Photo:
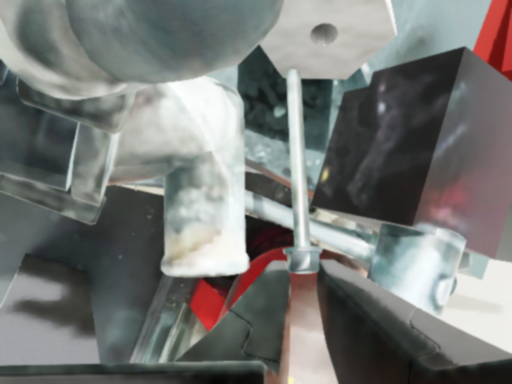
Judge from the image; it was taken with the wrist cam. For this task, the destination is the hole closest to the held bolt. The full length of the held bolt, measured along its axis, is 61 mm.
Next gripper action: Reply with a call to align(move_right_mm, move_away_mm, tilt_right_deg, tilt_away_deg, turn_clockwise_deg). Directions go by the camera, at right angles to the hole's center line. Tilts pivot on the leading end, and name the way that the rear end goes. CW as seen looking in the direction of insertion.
align(9.9, -3.4, -1, -10, 0)
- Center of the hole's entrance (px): [323, 34]
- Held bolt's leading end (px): [293, 72]
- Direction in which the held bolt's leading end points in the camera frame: [-0.02, -0.96, 0.28]
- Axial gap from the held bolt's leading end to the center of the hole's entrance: 1.07 cm
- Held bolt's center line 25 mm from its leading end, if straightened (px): [295, 140]
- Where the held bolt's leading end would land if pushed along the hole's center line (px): [292, 46]
